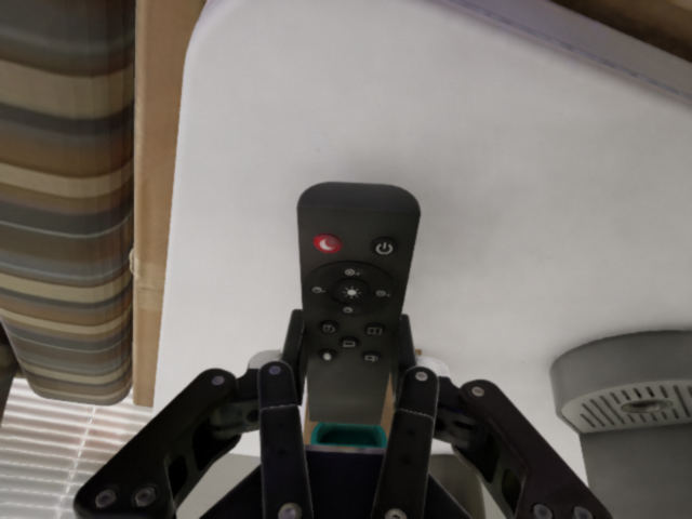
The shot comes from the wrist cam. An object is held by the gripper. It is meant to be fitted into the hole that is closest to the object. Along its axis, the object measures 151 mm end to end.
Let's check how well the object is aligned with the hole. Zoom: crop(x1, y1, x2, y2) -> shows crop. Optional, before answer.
crop(230, 200, 530, 500)
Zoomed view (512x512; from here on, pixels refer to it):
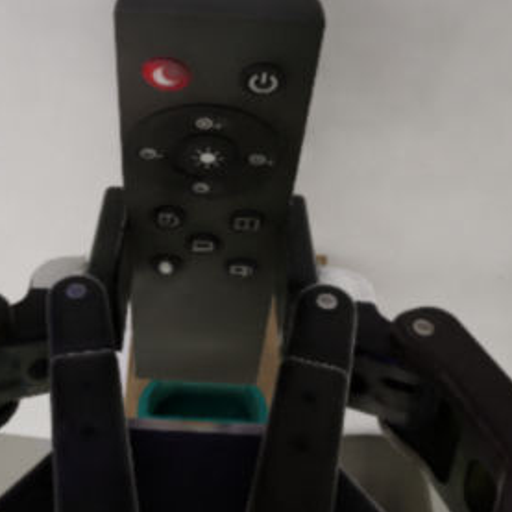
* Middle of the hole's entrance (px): (203, 396)
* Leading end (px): (196, 362)
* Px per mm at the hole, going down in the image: 3.0
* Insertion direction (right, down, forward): [-0.02, 0.55, 0.83]
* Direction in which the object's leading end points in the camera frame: [-0.03, 0.68, 0.73]
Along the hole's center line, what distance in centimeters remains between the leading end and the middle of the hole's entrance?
Can't tell exactly from nearly end-on: about 2.9 to 6.1 cm. A side view would help.
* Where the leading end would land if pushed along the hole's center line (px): (195, 391)
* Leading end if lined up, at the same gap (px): (205, 368)
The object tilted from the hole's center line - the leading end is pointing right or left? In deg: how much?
Left, 1 degree
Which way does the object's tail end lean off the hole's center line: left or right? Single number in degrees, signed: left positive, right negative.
-1
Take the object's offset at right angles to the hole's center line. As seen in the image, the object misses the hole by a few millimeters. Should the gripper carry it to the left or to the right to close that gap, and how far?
To the right, 3 mm
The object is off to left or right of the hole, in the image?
Left
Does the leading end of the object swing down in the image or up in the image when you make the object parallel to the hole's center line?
Up
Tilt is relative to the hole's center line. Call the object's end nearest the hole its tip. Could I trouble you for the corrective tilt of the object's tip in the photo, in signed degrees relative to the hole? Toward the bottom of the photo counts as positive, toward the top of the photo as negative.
-9°
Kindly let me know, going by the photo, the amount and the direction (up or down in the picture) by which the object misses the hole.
Up, 2 mm
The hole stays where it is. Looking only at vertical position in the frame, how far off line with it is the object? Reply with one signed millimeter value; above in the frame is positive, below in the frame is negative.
+2 mm
